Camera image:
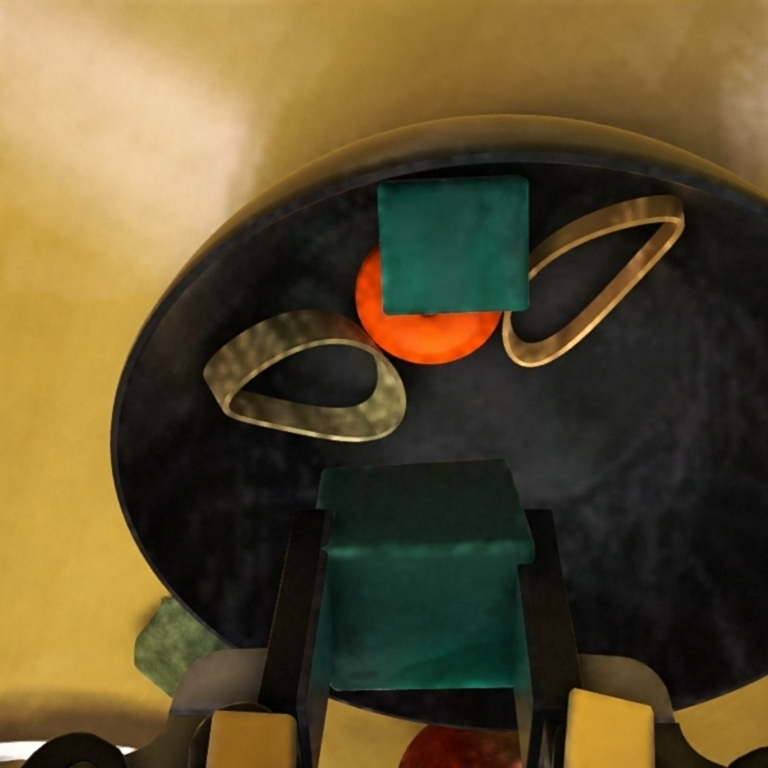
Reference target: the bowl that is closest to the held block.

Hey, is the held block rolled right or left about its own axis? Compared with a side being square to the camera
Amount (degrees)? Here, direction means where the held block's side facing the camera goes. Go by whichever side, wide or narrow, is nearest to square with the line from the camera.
Left, 10°
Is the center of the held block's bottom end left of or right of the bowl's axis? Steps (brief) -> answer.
Leading end at (419, 526), bowl at (496, 525)
Gap along the axis ≈ 12.4 mm
Pushed straight in, it lands at (422, 481)
Its miss has a component of 74.6 px left
Scale that way ≈ 4.68 px/mm
Offset = 74.6 / 4.68 = 15.9 mm
Answer: Left
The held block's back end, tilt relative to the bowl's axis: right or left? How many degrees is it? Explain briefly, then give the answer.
Leading end at (419, 526)
20 mm back along its center line: (413, 592)
If it were straight, that would be at (413, 610)
The difference has a component of 0.4 px right
At about 5.63 px/mm, that's 0.4 / 5.63 = 0.1 mm
Its back end leans asin(0.1 / 20) = 0° that way
Answer: 0°
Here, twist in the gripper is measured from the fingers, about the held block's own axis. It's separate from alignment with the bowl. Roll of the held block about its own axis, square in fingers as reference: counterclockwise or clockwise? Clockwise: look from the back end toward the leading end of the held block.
Counterclockwise
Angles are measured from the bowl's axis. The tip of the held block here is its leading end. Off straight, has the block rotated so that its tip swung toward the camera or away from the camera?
Away from the camera
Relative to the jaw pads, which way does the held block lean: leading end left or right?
Right
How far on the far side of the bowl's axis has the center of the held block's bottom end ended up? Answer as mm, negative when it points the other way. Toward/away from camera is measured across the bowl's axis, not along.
-12.8
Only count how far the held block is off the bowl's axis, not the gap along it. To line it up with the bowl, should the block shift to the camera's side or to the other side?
the other side
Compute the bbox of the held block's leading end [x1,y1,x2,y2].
[318, 455, 516, 590]
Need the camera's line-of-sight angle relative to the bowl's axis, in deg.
48°
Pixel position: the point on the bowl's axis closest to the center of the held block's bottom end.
(497, 570)
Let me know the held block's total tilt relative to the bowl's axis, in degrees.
13°
